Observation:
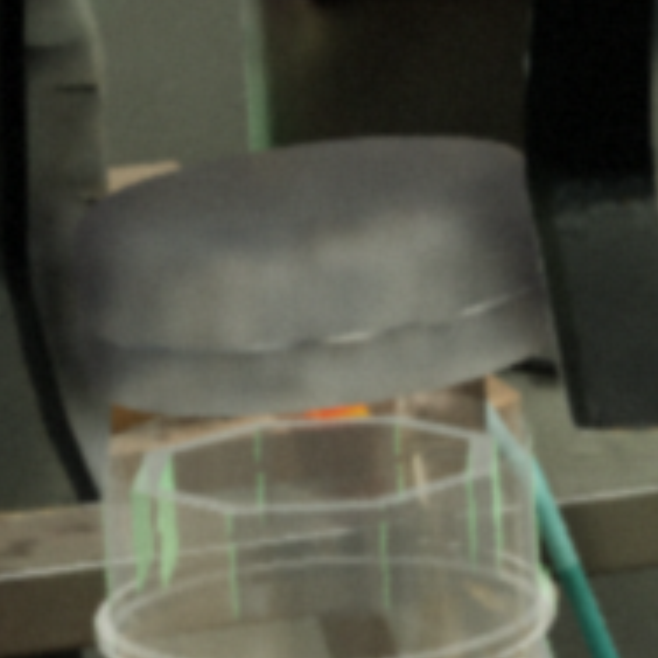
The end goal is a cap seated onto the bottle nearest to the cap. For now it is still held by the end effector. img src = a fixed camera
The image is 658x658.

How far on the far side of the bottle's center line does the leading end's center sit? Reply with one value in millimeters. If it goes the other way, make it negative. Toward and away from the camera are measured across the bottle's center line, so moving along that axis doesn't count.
-2.2
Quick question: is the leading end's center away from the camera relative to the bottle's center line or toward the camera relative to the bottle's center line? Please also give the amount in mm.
2.2 mm toward
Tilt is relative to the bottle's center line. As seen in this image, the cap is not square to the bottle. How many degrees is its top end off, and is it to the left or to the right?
3.8 degrees, to the left
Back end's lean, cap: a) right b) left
b
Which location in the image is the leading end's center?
(327, 352)
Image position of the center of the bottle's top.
(315, 462)
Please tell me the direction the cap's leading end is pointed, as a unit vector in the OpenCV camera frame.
[0.13, 0.99, 0.10]
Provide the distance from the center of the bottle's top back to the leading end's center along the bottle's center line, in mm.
6.7
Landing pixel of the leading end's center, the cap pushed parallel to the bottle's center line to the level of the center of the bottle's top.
(334, 471)
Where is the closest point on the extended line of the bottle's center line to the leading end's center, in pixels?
(308, 344)
